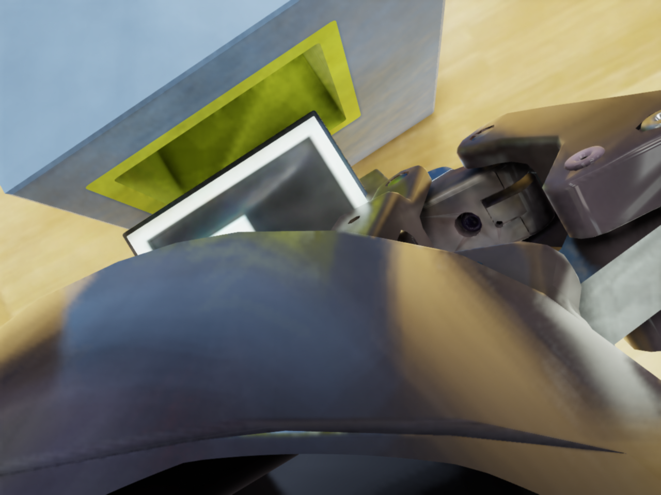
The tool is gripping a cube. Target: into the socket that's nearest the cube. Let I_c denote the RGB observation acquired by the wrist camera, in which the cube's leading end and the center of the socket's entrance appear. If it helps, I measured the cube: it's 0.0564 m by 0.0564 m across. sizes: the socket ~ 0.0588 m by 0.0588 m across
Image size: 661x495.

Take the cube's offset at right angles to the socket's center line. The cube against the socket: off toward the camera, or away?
away
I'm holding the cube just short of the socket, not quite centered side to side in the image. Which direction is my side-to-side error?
Leftward.
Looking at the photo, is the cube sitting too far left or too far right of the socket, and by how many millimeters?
Too far left, 7 mm
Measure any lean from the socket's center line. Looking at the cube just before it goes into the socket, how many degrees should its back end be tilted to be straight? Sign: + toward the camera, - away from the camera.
+8°
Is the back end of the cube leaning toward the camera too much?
No
